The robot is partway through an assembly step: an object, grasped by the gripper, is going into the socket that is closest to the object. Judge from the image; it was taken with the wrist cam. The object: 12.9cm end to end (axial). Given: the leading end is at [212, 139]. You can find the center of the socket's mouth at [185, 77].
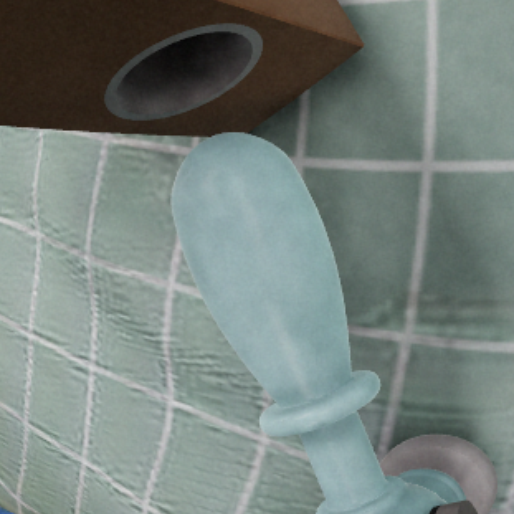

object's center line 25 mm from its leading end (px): [251, 235]
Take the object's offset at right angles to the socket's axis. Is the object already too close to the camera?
No
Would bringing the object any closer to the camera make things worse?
No
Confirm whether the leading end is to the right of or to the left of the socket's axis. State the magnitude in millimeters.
0 mm
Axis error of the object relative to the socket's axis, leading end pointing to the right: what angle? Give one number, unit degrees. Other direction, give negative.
1
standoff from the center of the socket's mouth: 11 mm
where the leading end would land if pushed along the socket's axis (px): [196, 100]
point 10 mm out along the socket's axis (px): [201, 115]
